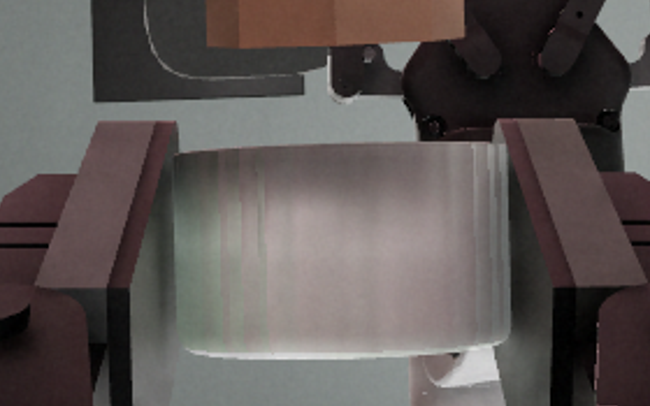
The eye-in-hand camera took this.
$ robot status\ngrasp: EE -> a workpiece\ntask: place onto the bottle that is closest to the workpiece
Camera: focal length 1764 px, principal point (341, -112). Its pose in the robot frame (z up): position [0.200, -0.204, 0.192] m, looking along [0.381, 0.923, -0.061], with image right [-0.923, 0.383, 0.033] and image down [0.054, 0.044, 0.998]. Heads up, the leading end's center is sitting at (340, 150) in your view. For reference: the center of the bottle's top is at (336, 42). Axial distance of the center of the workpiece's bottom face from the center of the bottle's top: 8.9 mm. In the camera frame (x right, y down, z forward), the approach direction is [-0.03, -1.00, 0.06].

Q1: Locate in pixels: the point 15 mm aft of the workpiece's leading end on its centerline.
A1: (345, 330)
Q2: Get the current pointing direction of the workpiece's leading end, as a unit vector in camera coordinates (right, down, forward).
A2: [-0.03, -0.98, 0.19]
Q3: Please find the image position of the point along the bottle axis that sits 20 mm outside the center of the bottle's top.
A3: (343, 262)
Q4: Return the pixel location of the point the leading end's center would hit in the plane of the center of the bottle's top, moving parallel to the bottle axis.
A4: (337, 45)
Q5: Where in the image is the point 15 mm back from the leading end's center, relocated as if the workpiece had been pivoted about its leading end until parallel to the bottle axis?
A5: (346, 327)
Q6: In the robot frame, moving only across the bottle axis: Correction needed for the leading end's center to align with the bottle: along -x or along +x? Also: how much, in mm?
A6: +x, 4.1 mm
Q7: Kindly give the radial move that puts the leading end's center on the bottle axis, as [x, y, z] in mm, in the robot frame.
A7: [4.1, 9.6, 0.0]
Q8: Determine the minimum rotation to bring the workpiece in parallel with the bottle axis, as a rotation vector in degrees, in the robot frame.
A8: [-7, 3, 0]
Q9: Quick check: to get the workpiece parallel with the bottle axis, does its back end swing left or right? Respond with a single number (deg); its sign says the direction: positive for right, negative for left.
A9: 0.3
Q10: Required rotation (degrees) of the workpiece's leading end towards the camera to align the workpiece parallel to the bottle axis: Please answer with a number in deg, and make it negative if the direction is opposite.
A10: 7.3
